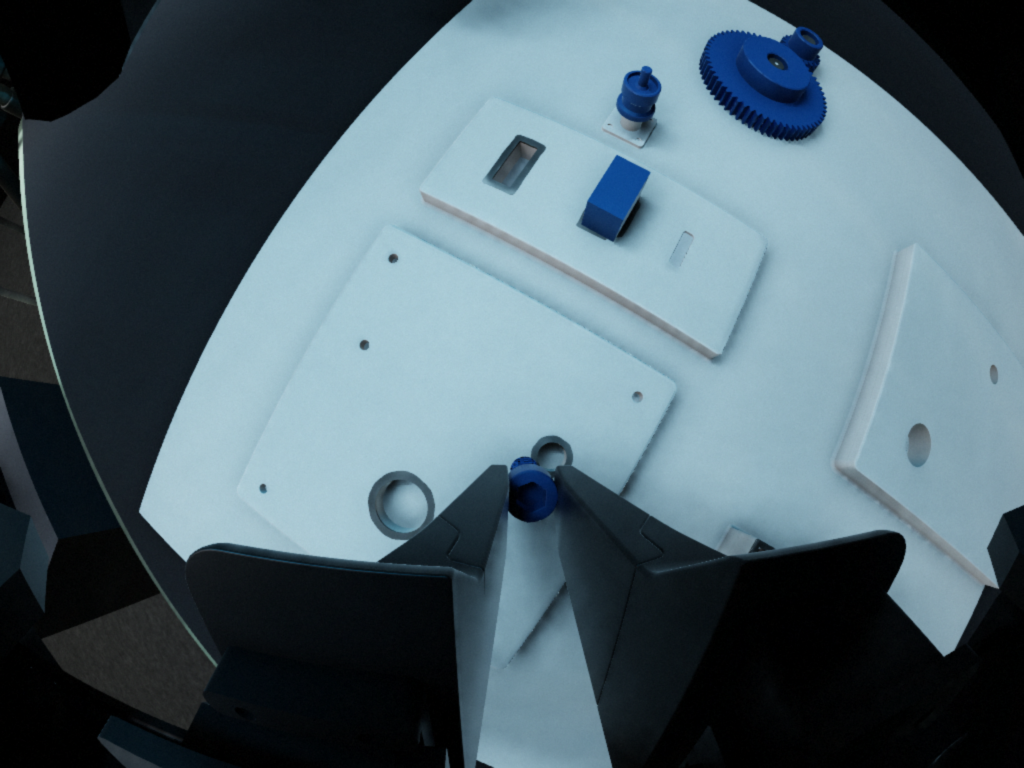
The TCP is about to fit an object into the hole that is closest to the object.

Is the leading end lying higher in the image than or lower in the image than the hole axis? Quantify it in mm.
lower, 3.6 mm
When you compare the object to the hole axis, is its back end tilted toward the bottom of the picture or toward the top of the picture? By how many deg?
down, 7°
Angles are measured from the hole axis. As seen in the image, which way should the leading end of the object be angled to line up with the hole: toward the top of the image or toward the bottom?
bottom
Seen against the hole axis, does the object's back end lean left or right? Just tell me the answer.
right
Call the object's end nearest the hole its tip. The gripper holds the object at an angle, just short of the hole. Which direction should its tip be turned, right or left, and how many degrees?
Right, 4 degrees
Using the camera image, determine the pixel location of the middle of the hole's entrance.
x=552, y=457
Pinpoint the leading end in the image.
x=524, y=469
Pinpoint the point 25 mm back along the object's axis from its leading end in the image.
x=530, y=491
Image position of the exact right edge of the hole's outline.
x=566, y=456
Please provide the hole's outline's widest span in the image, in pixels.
30 px
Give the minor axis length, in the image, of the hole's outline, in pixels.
29 px
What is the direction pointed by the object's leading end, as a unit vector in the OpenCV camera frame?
[-0.03, -0.02, 1.00]
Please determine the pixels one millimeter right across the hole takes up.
3.3
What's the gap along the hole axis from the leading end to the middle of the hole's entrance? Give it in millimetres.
Unclear from nearly end-on: probably 0 to 5 mm. A side view would help.
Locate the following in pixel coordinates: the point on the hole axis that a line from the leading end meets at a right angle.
x=552, y=457
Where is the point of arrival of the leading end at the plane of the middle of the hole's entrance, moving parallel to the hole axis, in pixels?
x=524, y=469
